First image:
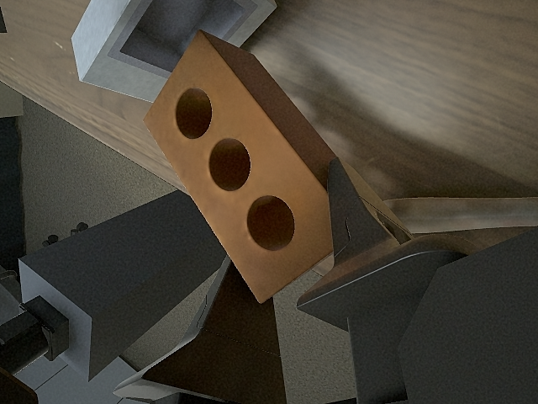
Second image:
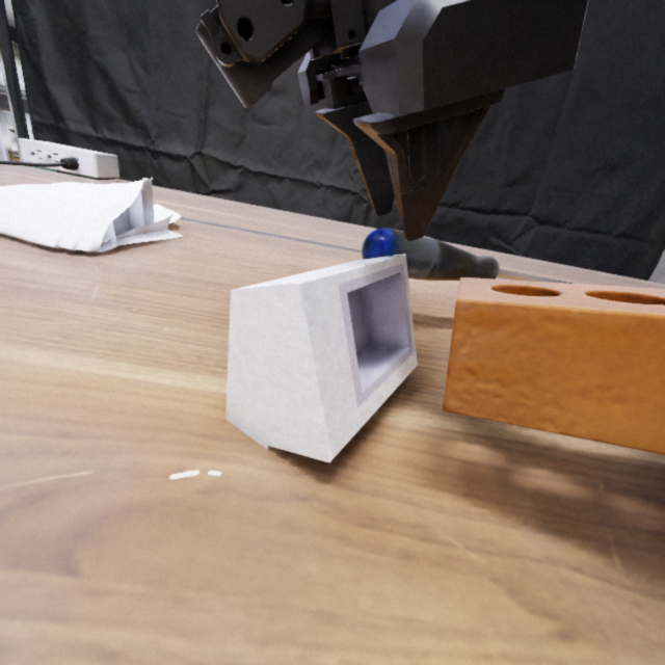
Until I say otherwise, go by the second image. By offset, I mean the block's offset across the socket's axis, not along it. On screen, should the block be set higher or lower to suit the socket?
higher
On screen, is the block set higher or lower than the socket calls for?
lower
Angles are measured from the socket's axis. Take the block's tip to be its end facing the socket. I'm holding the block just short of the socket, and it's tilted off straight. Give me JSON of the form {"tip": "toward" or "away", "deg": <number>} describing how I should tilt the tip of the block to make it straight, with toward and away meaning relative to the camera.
{"tip": "away", "deg": 13}
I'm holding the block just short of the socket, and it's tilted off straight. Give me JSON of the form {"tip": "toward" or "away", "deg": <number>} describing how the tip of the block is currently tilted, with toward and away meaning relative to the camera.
{"tip": "toward", "deg": 13}
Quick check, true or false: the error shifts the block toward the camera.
True
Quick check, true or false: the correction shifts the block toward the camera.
False
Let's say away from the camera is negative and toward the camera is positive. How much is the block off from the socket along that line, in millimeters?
+3.2 mm
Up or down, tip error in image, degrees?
Up 7°
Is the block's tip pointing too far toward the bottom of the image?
No
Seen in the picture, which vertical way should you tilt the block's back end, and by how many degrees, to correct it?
Up, 7°
